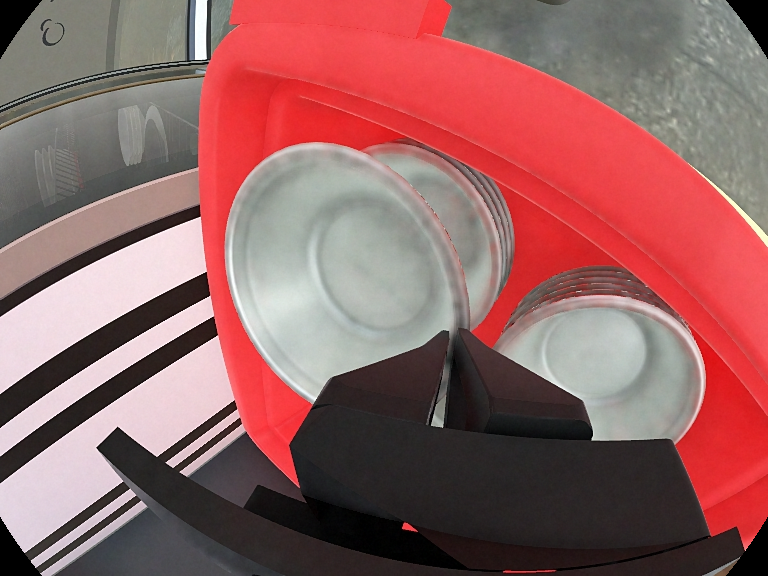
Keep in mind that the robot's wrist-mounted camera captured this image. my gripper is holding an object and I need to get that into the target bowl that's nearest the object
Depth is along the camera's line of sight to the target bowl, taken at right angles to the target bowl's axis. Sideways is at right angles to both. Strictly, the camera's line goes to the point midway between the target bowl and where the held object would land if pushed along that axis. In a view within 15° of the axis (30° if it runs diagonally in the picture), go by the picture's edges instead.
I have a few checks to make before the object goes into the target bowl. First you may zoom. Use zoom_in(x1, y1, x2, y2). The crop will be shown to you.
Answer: zoom_in(240, 100, 550, 410)
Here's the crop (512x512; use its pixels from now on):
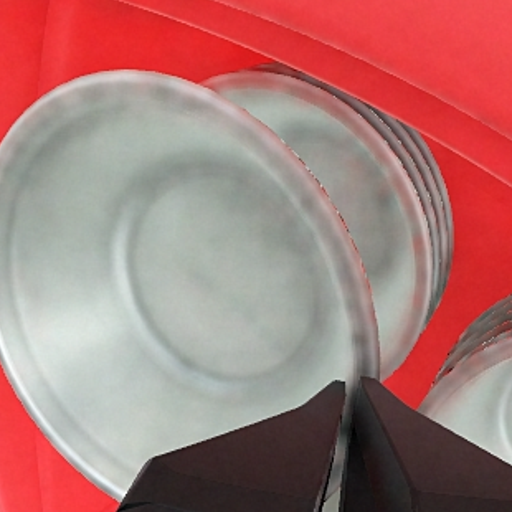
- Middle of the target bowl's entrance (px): [255, 255]
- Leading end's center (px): [217, 280]
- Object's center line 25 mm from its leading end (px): [179, 302]
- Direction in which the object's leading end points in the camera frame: [0.47, -0.35, 0.81]
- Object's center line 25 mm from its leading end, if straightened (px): [172, 307]
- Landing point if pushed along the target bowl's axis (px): [257, 254]

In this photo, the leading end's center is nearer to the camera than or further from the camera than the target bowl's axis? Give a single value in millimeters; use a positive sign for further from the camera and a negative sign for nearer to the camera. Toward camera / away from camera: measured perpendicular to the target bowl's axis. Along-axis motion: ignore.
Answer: -1

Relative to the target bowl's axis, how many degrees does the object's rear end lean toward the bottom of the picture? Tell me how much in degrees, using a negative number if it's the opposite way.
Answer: -0.8

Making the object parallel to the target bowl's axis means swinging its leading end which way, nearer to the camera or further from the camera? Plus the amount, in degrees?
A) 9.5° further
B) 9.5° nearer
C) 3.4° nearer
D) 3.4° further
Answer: B

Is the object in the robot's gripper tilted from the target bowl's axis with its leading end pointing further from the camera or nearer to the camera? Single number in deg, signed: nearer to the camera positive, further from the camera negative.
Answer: -9.5
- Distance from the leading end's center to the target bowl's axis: 1 mm
